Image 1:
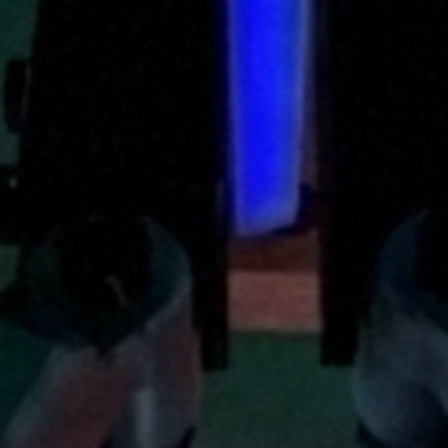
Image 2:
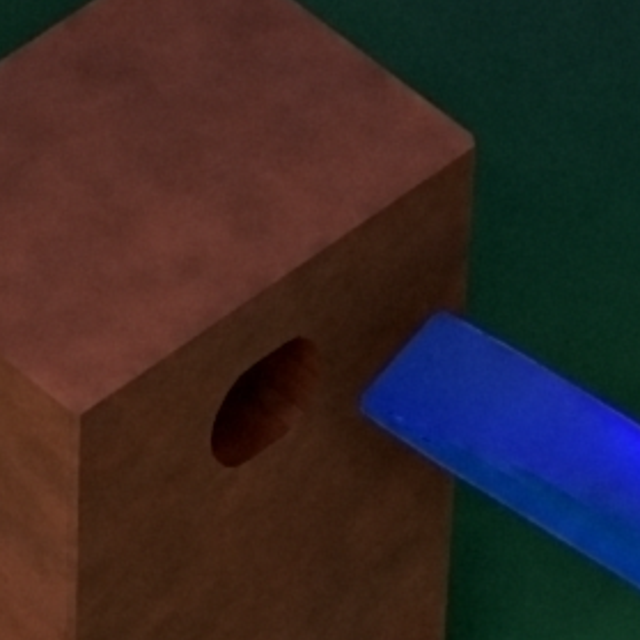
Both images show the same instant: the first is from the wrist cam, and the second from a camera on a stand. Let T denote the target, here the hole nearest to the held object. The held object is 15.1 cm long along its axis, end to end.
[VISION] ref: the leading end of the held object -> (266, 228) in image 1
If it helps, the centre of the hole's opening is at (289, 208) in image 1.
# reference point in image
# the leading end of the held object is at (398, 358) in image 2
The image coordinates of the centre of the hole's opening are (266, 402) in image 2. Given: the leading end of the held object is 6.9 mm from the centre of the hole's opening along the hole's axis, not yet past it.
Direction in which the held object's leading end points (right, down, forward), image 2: [-0.77, -0.49, 0.40]
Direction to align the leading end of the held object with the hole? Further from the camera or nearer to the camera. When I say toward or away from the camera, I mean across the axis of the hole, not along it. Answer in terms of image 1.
Further
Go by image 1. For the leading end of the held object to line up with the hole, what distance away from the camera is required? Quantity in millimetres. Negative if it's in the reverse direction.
7
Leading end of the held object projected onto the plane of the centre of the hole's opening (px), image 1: (261, 246)
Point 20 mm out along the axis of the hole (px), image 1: (308, 151)
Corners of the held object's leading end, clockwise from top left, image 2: (439, 304), (441, 315), (357, 412), (354, 401)
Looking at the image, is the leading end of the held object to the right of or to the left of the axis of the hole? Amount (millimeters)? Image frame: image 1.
Left, 2 mm
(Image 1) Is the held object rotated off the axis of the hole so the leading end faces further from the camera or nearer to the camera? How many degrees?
Further, 2 deg
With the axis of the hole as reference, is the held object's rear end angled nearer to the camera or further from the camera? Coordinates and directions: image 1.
Nearer
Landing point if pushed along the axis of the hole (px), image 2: (319, 297)
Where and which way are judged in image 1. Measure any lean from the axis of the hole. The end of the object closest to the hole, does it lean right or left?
It leans right.
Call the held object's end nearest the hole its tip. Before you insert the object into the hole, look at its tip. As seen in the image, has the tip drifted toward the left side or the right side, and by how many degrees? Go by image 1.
The right side, 6 degrees
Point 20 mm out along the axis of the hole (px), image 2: (495, 581)
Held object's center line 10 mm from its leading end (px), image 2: (526, 437)
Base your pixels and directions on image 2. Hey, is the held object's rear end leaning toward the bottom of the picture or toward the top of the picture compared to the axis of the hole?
Up
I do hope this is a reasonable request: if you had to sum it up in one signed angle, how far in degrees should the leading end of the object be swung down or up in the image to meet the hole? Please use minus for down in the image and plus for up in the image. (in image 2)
+6°
